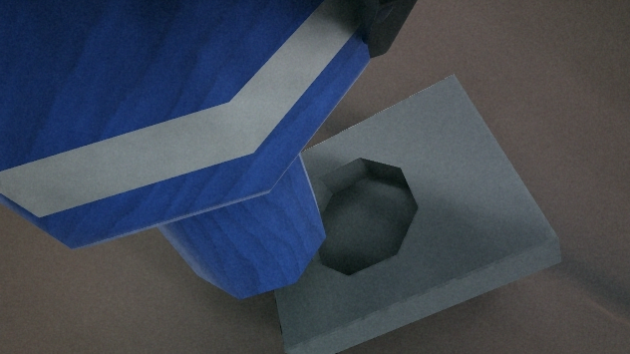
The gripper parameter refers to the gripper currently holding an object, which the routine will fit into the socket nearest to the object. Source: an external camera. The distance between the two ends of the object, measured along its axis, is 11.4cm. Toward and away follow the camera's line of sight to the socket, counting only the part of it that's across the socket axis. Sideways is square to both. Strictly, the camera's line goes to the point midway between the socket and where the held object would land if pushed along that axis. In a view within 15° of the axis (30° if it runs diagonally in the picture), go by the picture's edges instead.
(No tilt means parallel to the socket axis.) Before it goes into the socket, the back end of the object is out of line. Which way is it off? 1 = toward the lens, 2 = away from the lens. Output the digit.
1
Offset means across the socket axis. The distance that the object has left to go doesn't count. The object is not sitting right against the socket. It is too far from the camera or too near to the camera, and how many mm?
Too far from the camera, by 5.6 mm.
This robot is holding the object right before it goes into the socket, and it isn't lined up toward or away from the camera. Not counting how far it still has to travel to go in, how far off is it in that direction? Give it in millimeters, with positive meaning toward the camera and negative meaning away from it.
-5.6 mm
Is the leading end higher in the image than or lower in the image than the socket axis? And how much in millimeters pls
22.1 mm lower
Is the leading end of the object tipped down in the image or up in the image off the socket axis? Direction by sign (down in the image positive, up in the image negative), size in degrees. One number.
15
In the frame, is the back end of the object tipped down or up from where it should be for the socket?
up
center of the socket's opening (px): [354, 212]
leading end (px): [258, 234]
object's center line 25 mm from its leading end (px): [226, 175]
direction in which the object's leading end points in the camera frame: [0.19, 0.62, 0.76]
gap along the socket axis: 18.4 mm
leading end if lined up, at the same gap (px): [328, 183]
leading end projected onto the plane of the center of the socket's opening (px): [291, 258]
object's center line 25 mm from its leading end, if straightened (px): [200, 190]
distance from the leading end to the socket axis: 22.8 mm
